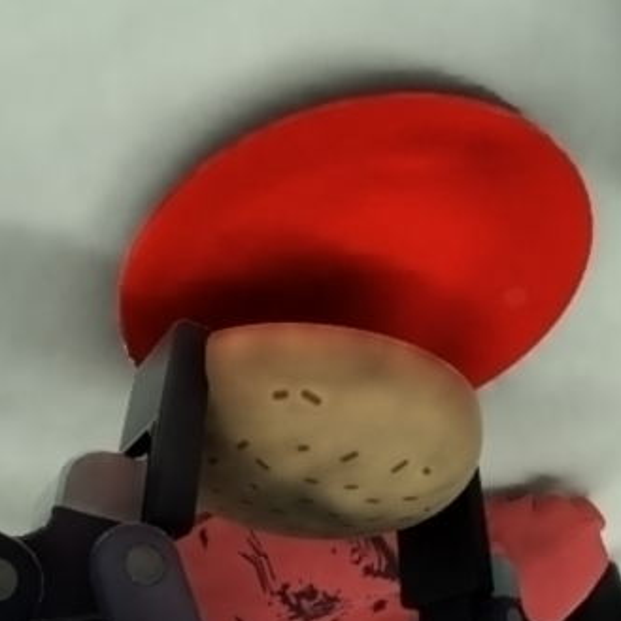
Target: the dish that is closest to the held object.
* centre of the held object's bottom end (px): (313, 410)
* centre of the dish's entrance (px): (370, 320)
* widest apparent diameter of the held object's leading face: 321 px
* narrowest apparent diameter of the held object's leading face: 147 px
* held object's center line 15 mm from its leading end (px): (306, 478)
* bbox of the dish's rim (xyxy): [157, 142, 562, 426]
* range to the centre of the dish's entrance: 11.9 cm
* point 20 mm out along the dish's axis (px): (394, 404)
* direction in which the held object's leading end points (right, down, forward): [0.15, -0.80, 0.58]
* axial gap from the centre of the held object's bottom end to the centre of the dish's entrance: 11.7 mm
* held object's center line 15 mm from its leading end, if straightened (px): (325, 475)
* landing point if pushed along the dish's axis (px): (305, 363)

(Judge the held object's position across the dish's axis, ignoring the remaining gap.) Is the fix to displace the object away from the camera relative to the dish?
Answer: No

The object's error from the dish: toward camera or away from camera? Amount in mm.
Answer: Away from camera, 9.6 mm.

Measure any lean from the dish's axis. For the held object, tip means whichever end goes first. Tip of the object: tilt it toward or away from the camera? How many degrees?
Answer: Away, 1.8°

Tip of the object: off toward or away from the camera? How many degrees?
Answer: Toward, 1.8°

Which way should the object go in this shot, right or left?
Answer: It should go right.

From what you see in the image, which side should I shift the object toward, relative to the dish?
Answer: The right

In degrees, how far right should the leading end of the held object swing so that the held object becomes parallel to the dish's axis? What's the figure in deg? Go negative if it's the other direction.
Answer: -14.3
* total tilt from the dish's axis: 14.4°
